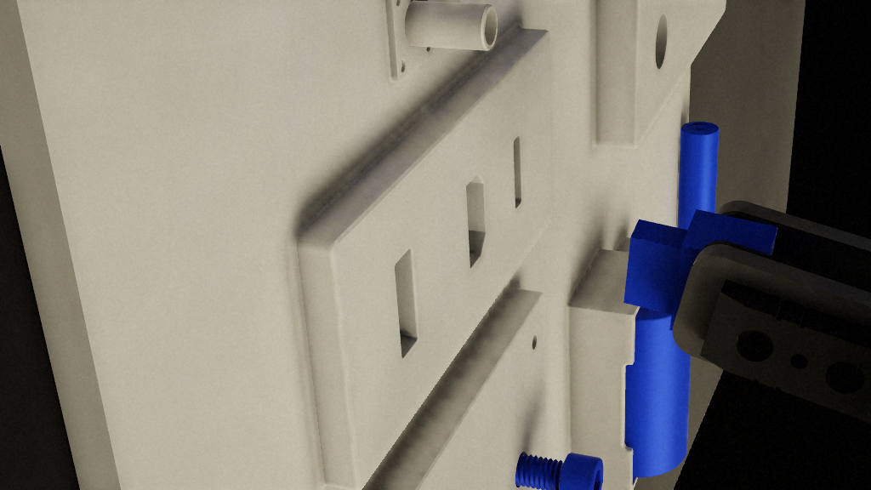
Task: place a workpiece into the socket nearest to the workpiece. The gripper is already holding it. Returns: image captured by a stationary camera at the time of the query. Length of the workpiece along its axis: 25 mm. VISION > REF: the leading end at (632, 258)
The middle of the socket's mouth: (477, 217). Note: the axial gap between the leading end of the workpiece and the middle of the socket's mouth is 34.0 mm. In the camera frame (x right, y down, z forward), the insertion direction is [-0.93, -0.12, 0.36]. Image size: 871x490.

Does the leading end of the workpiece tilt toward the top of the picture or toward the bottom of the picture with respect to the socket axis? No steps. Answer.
up
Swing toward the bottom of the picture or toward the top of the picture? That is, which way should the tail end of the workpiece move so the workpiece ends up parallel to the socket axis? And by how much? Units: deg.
6.1° up
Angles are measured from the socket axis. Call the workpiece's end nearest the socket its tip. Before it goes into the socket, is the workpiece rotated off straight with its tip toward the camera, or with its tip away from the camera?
It's rotated with its tip toward the camera.
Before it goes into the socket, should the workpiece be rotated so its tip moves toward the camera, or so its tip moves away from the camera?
It should be rotated so its tip moves away from the camera.
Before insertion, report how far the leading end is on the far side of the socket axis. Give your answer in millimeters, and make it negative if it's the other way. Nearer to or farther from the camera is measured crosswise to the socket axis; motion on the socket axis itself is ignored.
-3.0
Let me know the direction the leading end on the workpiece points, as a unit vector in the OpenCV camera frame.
[-0.93, -0.22, 0.30]
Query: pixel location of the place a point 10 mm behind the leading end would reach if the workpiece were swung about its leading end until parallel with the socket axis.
(683, 264)
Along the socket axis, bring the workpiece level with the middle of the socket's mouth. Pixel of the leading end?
(470, 238)
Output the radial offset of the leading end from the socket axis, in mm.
5.3
